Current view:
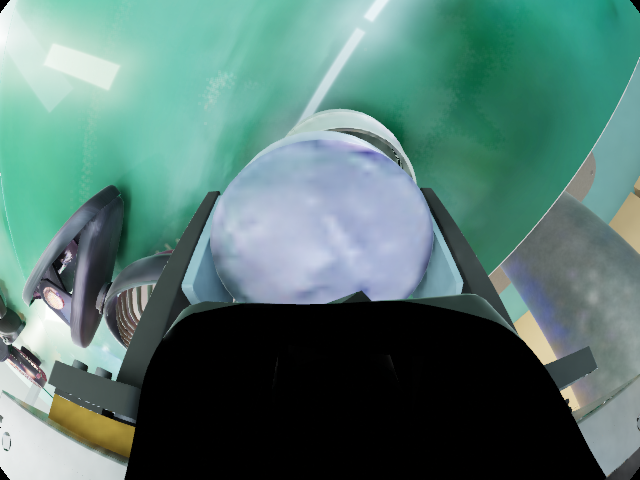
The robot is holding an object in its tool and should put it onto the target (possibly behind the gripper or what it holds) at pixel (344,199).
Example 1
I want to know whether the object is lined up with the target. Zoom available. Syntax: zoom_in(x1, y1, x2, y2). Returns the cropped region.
zoom_in(90, 30, 460, 400)
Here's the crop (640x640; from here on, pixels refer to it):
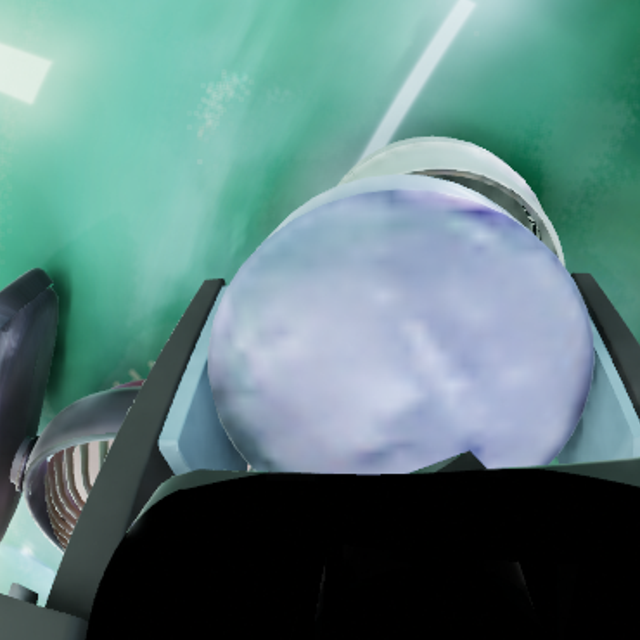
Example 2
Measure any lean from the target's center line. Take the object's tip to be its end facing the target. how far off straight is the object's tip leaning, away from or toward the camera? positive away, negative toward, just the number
+5°
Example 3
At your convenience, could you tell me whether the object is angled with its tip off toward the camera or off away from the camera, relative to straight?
Away
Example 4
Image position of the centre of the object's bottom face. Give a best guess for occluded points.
x=400, y=340
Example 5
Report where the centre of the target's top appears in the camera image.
x=439, y=292
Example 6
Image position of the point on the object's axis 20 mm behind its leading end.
x=403, y=398
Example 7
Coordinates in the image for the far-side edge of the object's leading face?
x=413, y=462
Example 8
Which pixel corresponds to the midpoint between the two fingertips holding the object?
x=399, y=336
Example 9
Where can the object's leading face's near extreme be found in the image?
x=381, y=175
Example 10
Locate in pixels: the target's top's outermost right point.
x=566, y=284
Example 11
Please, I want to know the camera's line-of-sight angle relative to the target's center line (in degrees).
26°
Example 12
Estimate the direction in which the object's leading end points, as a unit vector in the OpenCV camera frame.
[-0.02, -0.49, 0.87]
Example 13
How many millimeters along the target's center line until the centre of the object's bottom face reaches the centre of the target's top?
18 mm
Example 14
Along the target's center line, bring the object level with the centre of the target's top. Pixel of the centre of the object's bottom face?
x=400, y=298
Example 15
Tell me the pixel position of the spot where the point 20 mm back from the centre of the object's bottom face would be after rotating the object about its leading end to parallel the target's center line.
x=399, y=407
